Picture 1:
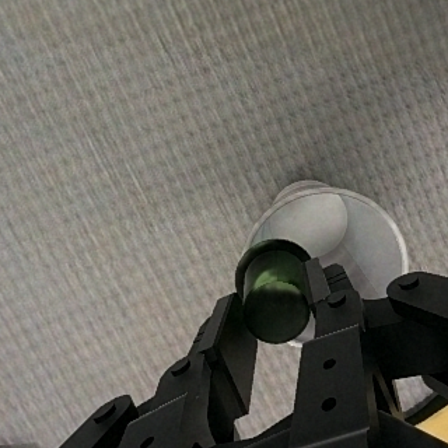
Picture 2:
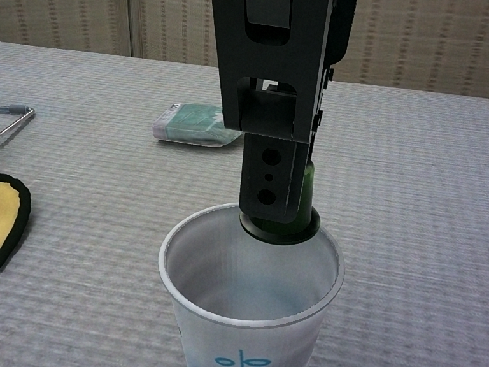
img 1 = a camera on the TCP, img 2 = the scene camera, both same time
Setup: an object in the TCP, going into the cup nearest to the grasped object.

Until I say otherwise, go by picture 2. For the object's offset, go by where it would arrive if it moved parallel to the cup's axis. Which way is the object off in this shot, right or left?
It's off to the right.

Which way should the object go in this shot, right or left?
It should go left.

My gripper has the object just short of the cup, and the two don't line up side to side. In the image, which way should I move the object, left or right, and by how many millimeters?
Left, 10.6 mm

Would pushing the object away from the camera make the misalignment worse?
Yes

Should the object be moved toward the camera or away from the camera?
toward the camera

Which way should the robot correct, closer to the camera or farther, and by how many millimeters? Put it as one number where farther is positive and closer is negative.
-18.5 mm
